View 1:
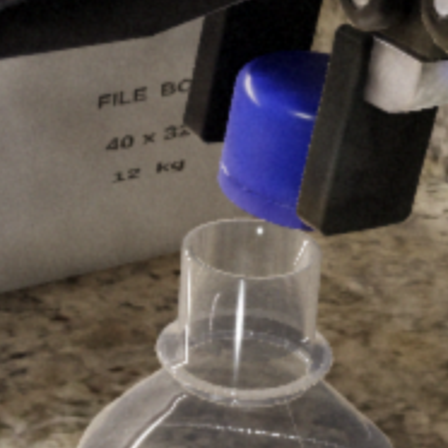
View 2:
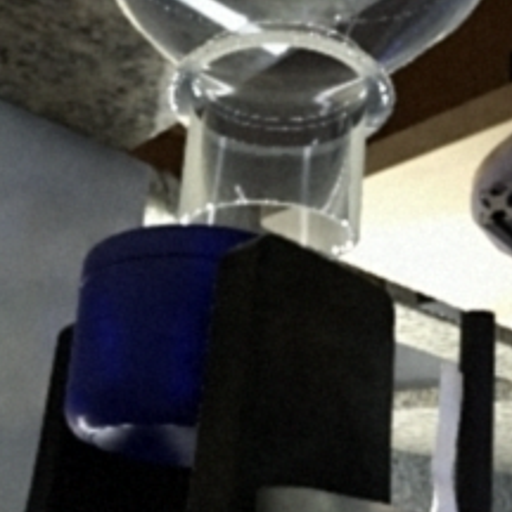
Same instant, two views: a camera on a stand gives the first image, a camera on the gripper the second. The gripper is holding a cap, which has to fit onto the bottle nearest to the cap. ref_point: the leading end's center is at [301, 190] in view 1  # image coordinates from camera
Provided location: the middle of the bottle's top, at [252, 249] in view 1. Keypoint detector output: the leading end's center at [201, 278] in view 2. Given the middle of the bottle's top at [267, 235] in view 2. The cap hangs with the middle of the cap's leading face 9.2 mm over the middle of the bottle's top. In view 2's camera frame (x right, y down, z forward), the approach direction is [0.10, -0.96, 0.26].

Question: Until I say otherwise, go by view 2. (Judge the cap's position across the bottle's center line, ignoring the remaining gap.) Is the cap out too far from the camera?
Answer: No
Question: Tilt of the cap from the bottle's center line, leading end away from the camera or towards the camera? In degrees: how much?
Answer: Away, 6 degrees
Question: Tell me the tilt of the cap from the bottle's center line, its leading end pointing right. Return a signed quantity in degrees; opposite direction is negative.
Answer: -1
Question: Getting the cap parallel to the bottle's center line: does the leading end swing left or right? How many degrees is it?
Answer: Right, 1 degree
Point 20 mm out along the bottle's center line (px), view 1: [259, 146]
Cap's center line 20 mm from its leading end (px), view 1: [320, 91]
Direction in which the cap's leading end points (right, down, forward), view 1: [-0.17, 0.86, 0.47]
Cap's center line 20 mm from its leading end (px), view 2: [188, 429]
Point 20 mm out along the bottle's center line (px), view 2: [256, 375]
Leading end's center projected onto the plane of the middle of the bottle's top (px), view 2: [207, 213]
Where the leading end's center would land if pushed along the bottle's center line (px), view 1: [297, 236]
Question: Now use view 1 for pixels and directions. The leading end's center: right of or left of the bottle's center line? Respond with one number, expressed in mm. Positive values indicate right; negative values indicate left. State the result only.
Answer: 8
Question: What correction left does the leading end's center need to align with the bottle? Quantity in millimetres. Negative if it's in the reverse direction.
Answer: 8
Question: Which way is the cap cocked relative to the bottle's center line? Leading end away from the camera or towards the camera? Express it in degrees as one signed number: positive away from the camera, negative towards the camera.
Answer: 2
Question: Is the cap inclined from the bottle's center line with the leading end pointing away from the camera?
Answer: Yes
